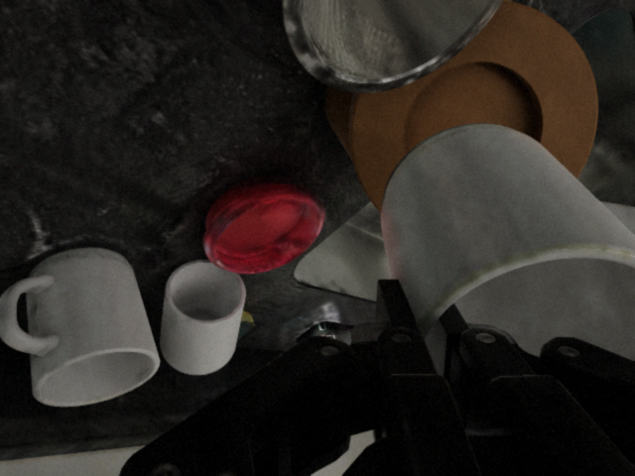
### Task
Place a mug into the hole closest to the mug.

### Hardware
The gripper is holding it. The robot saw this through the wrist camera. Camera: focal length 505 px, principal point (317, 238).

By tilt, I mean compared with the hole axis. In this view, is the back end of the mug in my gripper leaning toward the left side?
No
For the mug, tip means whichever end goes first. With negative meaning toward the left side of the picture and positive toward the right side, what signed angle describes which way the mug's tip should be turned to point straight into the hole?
+2°
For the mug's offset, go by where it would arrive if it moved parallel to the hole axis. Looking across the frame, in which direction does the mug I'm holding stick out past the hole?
To the left.
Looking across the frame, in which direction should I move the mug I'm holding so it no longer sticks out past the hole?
To the right.
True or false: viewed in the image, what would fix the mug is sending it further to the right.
True
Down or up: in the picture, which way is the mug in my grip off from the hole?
down
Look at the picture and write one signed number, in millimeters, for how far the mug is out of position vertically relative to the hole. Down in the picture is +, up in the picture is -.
+12 mm
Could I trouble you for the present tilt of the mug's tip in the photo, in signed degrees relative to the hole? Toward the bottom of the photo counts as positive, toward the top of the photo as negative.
-13°
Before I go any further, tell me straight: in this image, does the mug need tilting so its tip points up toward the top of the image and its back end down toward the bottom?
No
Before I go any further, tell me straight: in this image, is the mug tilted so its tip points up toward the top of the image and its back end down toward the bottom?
Yes
